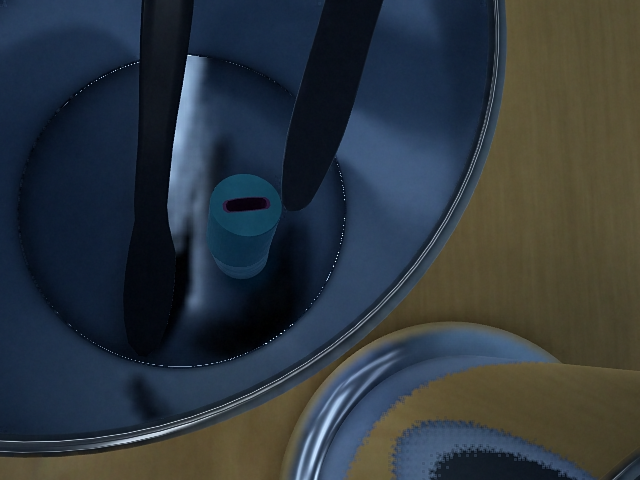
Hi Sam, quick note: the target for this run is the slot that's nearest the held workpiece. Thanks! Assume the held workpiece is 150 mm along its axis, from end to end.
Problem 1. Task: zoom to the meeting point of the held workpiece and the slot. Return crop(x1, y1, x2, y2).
crop(190, 60, 410, 280)
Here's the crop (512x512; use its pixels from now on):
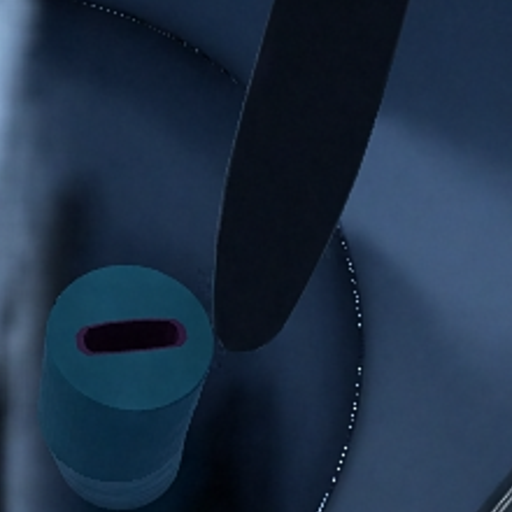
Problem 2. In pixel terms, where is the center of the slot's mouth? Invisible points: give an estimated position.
(131, 335)
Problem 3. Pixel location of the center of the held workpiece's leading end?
(243, 341)
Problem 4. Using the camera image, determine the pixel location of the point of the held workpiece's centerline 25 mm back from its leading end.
(280, 208)
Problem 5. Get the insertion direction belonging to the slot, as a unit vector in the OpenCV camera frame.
[-0.23, 0.42, 0.88]
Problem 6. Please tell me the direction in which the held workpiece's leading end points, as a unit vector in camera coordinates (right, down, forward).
[-0.19, 0.48, 0.86]
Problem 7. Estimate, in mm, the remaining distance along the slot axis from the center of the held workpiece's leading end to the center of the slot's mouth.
10.3 mm
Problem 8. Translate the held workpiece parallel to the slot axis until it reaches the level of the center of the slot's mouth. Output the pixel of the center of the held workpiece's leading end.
(228, 381)
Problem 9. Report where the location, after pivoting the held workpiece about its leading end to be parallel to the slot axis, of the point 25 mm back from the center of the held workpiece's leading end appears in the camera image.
(291, 222)
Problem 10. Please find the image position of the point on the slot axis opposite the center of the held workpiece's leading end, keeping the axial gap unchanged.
(141, 292)
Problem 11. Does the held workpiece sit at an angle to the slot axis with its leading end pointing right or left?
Right
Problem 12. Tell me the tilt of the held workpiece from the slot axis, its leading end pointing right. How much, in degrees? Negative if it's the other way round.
3
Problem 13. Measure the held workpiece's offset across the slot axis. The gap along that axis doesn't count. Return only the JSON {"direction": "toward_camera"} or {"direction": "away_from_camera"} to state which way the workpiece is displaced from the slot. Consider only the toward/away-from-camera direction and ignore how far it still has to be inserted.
{"direction": "toward_camera"}
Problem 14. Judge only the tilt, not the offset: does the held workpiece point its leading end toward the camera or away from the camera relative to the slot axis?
Toward
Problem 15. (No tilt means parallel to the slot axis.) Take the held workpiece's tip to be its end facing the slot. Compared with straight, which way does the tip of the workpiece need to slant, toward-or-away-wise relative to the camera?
Away from the camera
